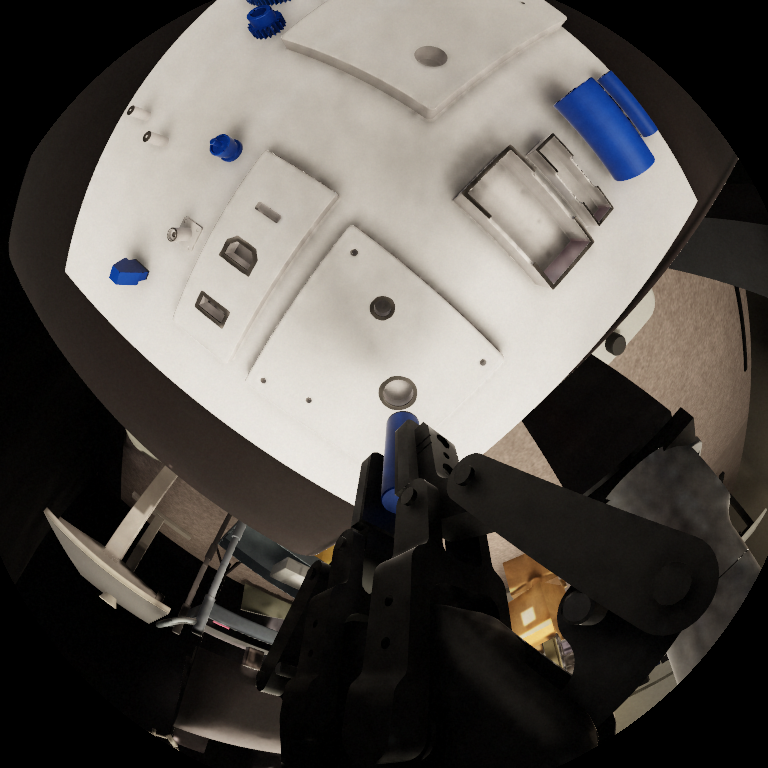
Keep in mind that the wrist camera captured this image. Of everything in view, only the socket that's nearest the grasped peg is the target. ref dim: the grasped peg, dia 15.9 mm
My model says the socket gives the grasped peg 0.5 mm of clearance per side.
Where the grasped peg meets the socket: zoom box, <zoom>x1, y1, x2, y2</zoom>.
<zoom>360, 370, 460, 470</zoom>
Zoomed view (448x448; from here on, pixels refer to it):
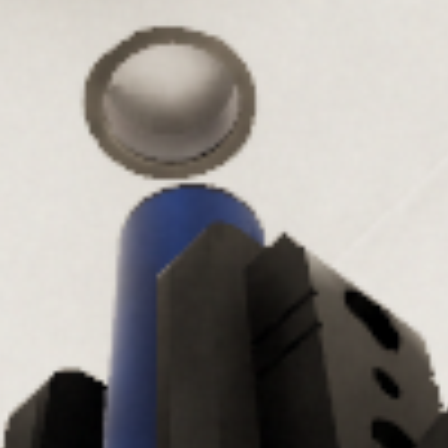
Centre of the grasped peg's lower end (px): (191, 243)
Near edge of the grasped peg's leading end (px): (189, 180)
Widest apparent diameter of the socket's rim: 135 px
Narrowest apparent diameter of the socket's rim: 118 px
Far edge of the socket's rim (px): (174, 164)
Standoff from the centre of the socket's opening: 28.3 mm
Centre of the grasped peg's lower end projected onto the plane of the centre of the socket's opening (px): (185, 121)
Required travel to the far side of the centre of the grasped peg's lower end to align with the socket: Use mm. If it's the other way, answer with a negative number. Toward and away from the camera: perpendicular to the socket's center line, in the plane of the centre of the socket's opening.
-2.3
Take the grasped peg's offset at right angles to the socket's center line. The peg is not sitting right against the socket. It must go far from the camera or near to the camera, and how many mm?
Near to the camera, by 2.3 mm.
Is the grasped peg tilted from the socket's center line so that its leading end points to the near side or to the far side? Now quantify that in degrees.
0°
